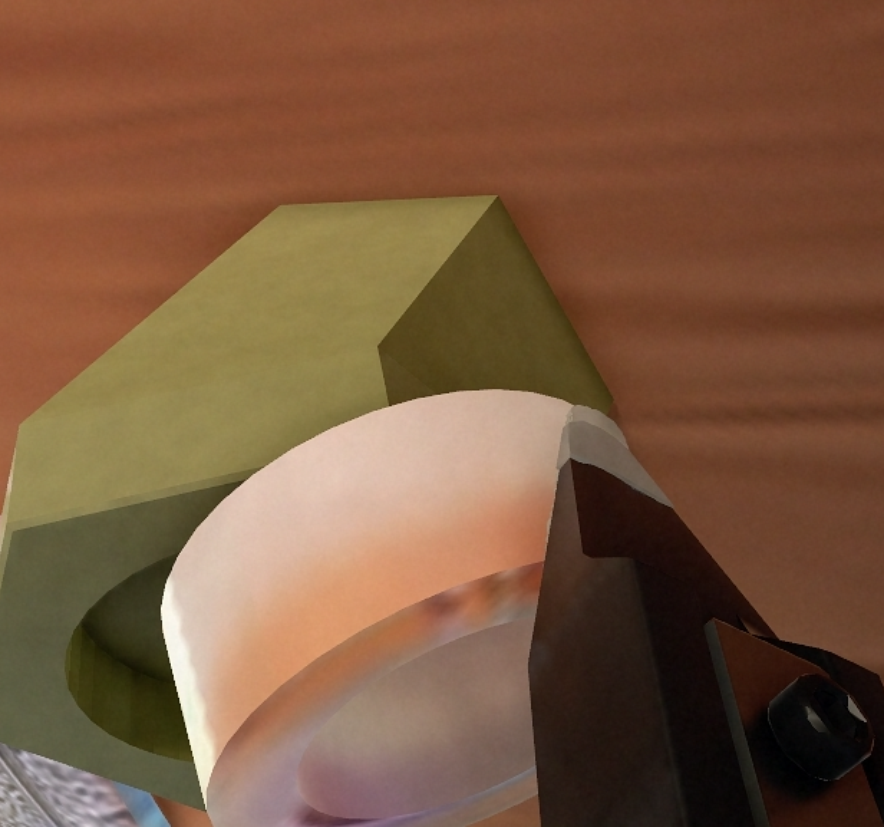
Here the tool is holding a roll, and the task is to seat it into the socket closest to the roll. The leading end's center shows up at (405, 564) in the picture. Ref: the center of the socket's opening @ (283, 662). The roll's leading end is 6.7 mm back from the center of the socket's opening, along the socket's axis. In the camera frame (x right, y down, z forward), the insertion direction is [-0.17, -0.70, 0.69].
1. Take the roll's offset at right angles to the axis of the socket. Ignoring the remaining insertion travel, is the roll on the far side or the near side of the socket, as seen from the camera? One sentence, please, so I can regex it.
It is on the near side.
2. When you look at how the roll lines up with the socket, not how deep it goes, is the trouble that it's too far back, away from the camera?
No
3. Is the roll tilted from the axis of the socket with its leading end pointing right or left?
left
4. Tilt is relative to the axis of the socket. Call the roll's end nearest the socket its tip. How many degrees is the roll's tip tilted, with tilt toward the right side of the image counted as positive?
-11°
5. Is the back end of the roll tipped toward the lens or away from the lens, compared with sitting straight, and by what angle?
Away from the lens, 3°
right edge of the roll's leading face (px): (621, 495)
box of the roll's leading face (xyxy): [161, 391, 621, 699]
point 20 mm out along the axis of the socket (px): (296, 819)
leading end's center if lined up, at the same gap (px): (287, 711)
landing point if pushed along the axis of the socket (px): (395, 514)
